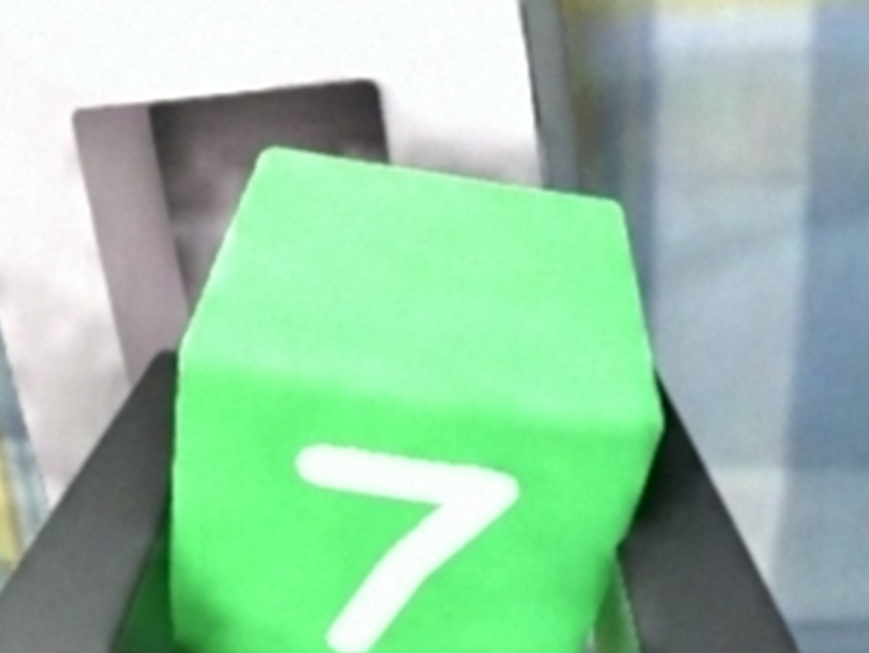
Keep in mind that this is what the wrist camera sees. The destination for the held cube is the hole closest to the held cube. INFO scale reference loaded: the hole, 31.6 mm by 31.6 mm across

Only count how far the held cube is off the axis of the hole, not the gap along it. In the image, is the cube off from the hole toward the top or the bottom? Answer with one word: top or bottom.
bottom
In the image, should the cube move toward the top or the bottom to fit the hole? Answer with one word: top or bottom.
top
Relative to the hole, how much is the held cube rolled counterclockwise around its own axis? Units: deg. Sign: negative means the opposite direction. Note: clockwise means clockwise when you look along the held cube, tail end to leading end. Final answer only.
-18
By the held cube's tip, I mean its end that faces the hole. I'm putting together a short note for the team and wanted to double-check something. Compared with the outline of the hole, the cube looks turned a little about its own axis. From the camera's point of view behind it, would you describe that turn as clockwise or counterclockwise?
Clockwise
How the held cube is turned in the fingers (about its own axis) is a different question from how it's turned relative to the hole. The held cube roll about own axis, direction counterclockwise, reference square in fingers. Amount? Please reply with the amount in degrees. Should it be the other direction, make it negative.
-10
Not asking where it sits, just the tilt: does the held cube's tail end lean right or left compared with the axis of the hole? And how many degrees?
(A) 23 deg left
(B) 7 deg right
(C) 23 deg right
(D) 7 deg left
B
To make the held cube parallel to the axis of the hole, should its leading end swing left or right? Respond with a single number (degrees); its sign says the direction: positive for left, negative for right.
-7
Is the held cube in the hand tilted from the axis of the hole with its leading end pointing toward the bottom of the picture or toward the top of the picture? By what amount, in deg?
Up, 9 deg
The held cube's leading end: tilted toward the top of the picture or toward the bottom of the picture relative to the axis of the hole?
Up
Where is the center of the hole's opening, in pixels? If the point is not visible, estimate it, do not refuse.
[244, 252]
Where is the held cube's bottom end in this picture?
[417, 322]
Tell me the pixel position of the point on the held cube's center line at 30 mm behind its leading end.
[390, 563]
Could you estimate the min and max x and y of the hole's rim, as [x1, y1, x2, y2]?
[68, 76, 426, 399]
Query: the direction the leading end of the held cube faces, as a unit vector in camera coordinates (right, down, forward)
[0.07, -0.34, 0.94]
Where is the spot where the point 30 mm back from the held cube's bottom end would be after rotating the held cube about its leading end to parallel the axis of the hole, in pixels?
[334, 501]
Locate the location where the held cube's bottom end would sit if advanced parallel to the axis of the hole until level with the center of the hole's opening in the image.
[433, 287]
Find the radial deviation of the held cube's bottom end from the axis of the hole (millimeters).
19 mm
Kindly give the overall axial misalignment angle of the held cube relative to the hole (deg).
12 deg
